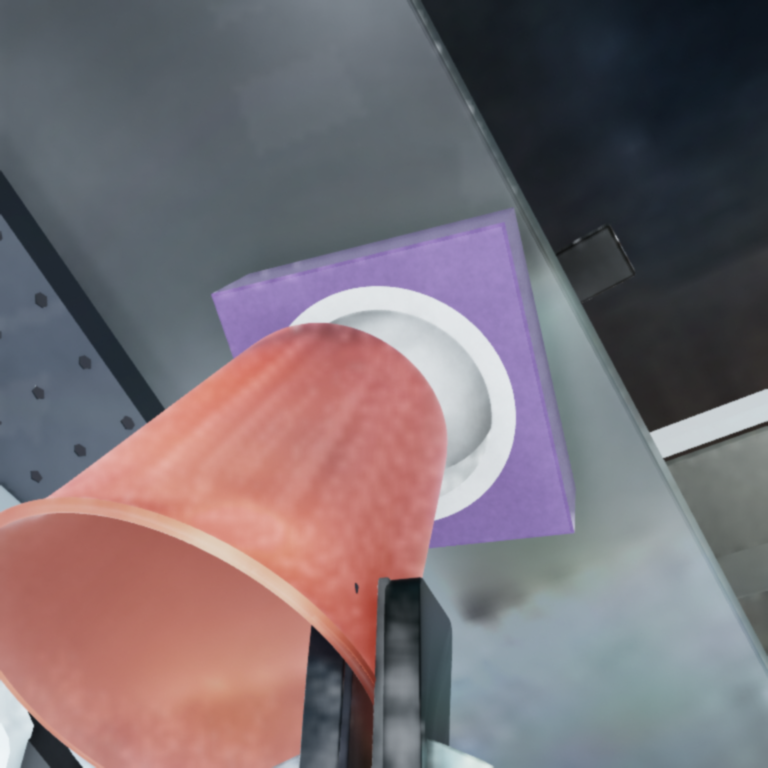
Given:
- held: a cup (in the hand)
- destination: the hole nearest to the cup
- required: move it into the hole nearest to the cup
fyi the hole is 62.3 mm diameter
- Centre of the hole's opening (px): (385, 412)
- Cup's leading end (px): (341, 418)
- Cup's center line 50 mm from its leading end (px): (254, 555)
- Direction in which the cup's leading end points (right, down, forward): [0.30, -0.51, 0.80]
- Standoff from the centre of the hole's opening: 28.9 mm
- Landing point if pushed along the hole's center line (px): (370, 379)
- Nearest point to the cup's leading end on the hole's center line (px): (358, 455)

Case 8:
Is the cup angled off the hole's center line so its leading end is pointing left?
No

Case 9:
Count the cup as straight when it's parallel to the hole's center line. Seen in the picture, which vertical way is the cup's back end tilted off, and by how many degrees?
Down, 10.5°

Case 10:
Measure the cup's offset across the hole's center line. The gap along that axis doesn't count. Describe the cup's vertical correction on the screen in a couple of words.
Move it down
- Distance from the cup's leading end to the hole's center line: 10.9 mm
